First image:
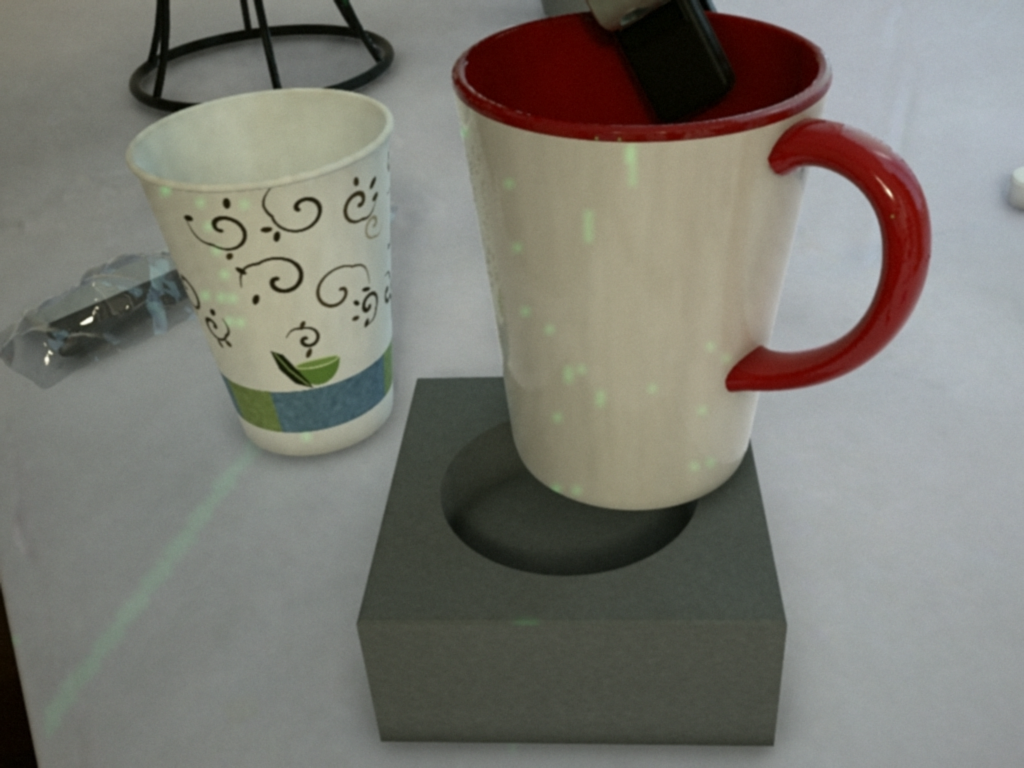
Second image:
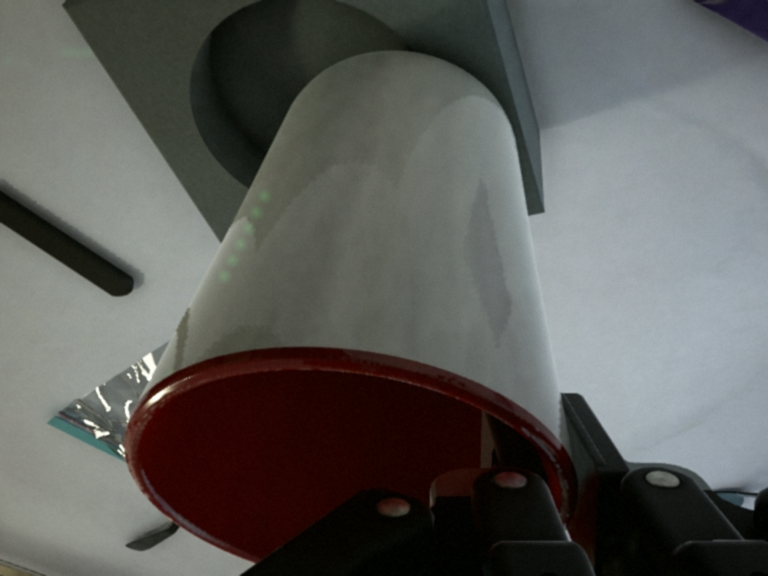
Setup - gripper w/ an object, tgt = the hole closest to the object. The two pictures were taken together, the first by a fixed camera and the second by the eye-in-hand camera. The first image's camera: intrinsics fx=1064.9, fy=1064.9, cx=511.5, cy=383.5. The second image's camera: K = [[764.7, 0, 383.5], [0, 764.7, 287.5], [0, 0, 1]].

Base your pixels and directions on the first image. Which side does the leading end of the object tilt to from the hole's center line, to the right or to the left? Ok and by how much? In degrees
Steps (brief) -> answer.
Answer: Leading end at (629, 435)
50 mm back along its center line: (633, 283)
If it were straight, that would be at (628, 282)
The difference has a component of 4.5 px to the right
At about 3.85 px/mm, that's 4.5 / 3.85 = 1.2 mm
Its tail end leans asin(1.2 / 50) = 1° that way, so its leading end points to the left
=> Left, 1 degree
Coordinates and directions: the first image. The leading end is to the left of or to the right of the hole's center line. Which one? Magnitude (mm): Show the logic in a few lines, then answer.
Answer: Leading end at (629, 435), hole at (568, 484)
Gap along the axis ≈ 1.4 mm
Pushed straight in, it lands at (629, 439)
Its miss has a component of 61.9 px to the right
Scale that way ≈ 3.57 px/mm
Offset = 61.9 / 3.57 = 17.3 mm
=> Right, 17.3 mm
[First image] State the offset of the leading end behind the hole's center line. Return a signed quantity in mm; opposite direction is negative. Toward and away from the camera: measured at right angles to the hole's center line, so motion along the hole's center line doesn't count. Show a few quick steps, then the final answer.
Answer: The first image: leading end at (629, 435), hole at (568, 484)
The second image: leading end at (398, 152), hole at (313, 117)
Let g be the gap along the axis, d the offset away from the first image's camera, and s the offset to the right in the first image
s ≈ 17.3 mm
In the first image it looks 13.1 mm out along the axis: 0.77 g + 0.64 d - 0.02 s = 13.1
In the second image it looks 1.9 mm out along the axis: 0.57 g - 0.51 d + 0.64 s = 1.9
Solving: g = 1.3 mm, d = 19.4 mm
=> 19.4
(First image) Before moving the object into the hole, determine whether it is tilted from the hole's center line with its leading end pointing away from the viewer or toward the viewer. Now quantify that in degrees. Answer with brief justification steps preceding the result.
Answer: Leading end at (629, 435)
50 mm back along its center line: (633, 283)
If it were straight, that would be at (628, 282)
The difference has a component of 0.9 px toward the viewer
At about 1.86 px/mm, that's 0.9 / 1.86 = 0.5 mm
Its tail end leans asin(0.5 / 50) = 1° that way, so its leading end points away from the viewer
=> Away, 1 degree
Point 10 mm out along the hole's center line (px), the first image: (567, 455)
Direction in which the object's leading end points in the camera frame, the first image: [0.04, 0.82, 0.57]
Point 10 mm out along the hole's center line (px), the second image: (307, 137)
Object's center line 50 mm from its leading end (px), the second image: (380, 277)
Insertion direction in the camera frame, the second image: [0.10, -0.71, 0.69]
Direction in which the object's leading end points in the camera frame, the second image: [0.10, -0.73, 0.68]
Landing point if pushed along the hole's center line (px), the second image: (399, 149)
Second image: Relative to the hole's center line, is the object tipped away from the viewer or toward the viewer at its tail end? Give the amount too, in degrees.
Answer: Away, 1 degree
